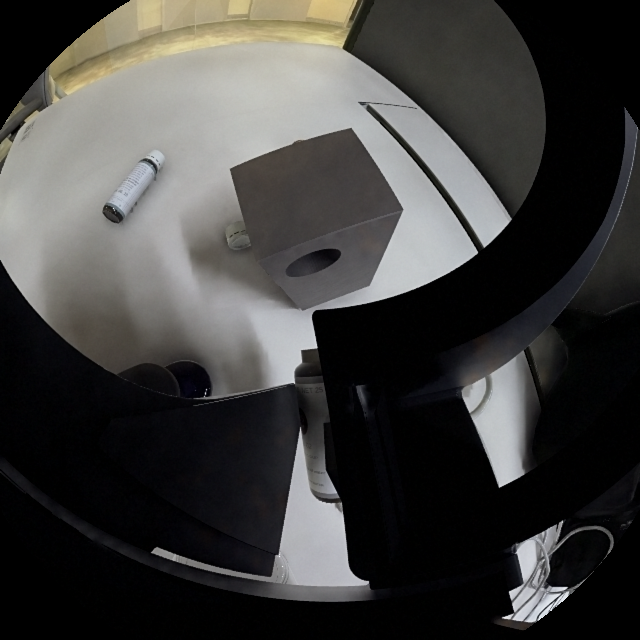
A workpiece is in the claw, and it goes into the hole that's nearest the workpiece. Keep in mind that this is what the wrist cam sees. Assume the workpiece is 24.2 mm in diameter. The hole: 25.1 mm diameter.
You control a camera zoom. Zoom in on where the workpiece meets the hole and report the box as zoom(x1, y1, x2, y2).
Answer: zoom(180, 180, 550, 550)
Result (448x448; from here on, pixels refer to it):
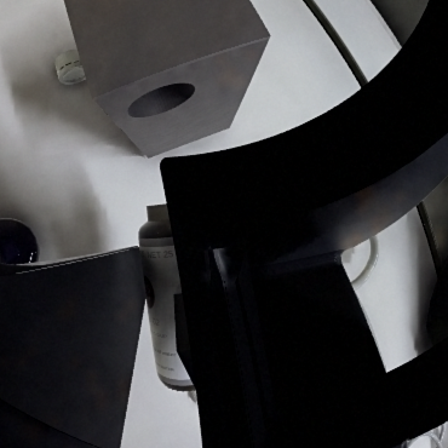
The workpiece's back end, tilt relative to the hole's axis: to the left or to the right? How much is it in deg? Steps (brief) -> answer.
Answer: Leading end at (168, 203)
50 mm back along its center line: (183, 334)
If it were straight, that would be at (215, 328)
The difference has a component of 31.7 px to the left
At about 2.68 px/mm, that's 31.7 / 2.68 = 11.8 mm
Its back end leans asin(11.8 / 50) = 14° that way, so its leading end points to the right
Answer: 14° left
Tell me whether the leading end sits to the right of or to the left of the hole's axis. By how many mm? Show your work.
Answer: Leading end at (168, 203), hole at (161, 101)
Gap along the axis ≈ 33.7 mm
Pushed straight in, it lands at (137, 118)
Its miss has a component of 28.6 px to the left
Scale that way ≈ 2.77 px/mm
Offset = 28.6 / 2.77 = 10.3 mm
Answer: 10.3 mm left
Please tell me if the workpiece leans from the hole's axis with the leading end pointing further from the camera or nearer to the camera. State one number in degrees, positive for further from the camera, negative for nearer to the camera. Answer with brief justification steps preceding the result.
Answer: If it were straight, the workpiece would be seen about 88° from end-on
It's seen about 90° from end-on
Its back end leans 90 - 88 = 2° further from the camera, so its leading end points nearer to the camera
Answer: -2
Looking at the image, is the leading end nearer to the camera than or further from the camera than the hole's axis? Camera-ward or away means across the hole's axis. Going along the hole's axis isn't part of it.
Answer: Further
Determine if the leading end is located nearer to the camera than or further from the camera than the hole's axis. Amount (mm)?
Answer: 8.2 mm further
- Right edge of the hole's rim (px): (195, 89)
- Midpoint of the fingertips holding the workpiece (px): (171, 252)
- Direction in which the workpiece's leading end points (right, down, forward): [-0.11, -0.99, 0.11]
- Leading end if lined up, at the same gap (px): (196, 192)
